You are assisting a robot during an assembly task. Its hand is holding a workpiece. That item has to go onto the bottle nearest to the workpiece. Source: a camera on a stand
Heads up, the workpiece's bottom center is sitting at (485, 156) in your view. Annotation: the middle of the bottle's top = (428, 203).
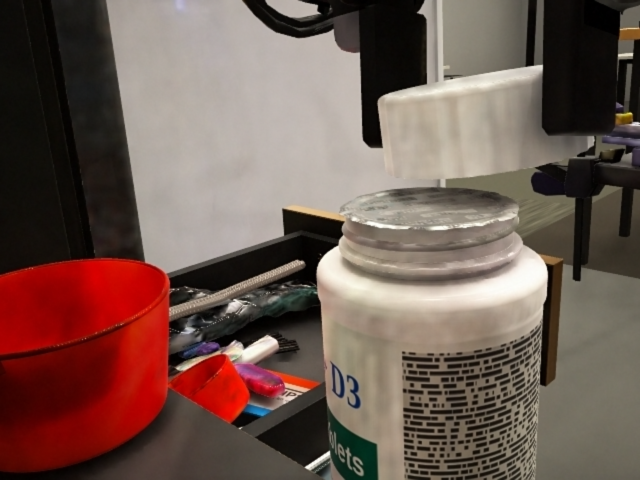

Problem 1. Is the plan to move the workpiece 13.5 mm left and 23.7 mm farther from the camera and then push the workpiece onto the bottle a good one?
No. That move goes the wrong way. Swing the workpiece's back end 7 degrees right, pivoting on its bottom. Move the workpiece 13.5 mm left and 23.7 mm closer to the camera. Then guide it straight on.
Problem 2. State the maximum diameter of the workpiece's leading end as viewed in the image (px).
209
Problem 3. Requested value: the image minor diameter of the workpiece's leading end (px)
34
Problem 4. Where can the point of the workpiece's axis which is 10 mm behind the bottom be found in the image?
(481, 117)
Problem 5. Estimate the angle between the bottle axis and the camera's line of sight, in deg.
76
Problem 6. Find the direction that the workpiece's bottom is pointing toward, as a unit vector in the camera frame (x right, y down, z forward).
[0.18, 0.95, 0.25]
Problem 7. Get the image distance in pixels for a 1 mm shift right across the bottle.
4.4
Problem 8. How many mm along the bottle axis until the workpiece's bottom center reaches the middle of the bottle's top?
6.4 mm
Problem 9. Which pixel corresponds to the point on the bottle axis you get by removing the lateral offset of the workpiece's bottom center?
(428, 175)
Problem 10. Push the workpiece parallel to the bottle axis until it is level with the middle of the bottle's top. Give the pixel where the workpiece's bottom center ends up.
(485, 180)
